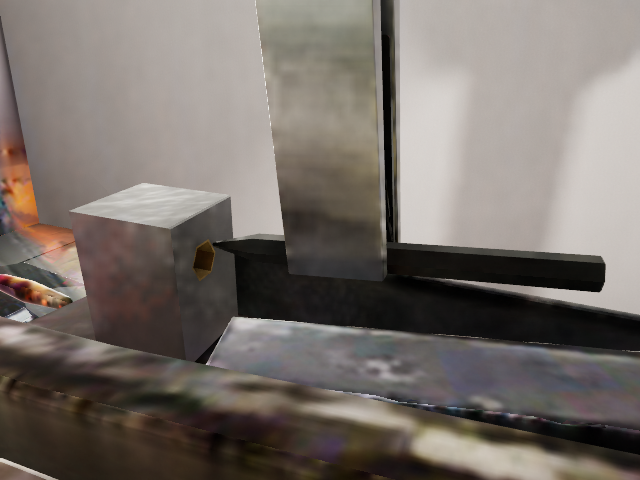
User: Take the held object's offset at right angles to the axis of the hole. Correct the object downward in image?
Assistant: Yes
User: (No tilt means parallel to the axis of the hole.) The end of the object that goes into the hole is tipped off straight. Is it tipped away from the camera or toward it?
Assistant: away
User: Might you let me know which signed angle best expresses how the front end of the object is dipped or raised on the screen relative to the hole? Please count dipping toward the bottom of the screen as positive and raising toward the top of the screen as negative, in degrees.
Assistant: +5°
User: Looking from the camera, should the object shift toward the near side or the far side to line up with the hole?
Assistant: Near side
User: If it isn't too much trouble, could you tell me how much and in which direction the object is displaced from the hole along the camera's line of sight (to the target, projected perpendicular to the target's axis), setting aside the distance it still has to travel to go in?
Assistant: 1.7 mm away from the camera
